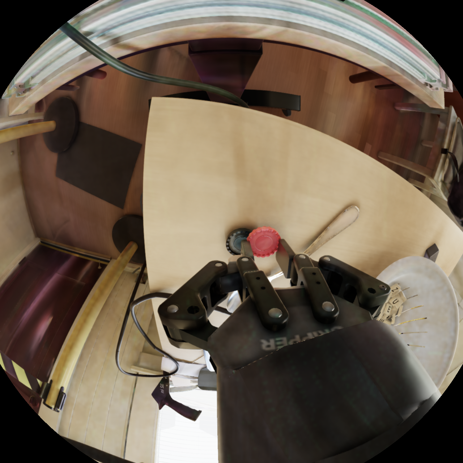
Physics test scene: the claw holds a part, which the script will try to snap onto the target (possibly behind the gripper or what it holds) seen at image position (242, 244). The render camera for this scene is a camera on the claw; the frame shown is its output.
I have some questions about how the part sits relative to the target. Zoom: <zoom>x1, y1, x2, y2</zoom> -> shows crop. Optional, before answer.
<zoom>180, 160, 320, 300</zoom>
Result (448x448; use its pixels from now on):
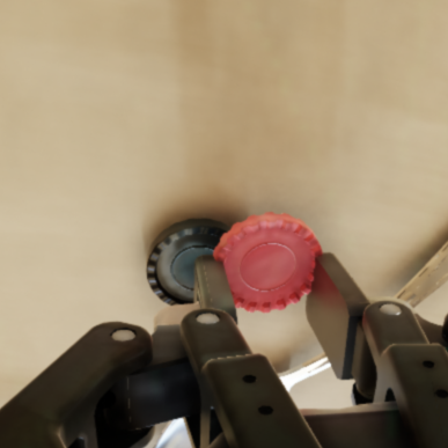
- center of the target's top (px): (198, 271)
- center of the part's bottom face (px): (265, 259)
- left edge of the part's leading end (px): (212, 272)
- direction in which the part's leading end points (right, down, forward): [-0.05, -0.51, 0.86]
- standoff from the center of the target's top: 7.5 mm
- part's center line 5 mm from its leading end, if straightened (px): (269, 269)
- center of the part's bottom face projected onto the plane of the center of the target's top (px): (261, 245)
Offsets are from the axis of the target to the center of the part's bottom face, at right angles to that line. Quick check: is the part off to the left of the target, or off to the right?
It's off to the right.
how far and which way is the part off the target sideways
20.3 mm right
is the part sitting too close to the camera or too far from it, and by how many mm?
too close to the camera, 4.1 mm
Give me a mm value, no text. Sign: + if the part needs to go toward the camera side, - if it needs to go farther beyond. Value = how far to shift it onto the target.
-4.1
